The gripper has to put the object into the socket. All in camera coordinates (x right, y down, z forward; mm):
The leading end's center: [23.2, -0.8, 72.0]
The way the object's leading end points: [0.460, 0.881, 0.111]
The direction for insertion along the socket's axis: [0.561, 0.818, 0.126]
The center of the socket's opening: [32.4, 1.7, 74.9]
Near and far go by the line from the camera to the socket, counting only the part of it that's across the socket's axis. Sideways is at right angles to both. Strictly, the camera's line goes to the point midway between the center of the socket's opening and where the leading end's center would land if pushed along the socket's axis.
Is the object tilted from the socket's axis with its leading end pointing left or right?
Left
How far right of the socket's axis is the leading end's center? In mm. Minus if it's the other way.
-5
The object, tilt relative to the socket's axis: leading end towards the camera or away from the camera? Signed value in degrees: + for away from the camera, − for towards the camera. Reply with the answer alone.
-3
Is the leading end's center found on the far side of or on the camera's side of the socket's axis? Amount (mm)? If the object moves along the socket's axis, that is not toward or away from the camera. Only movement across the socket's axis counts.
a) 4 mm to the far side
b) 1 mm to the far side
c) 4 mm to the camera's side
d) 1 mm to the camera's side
c
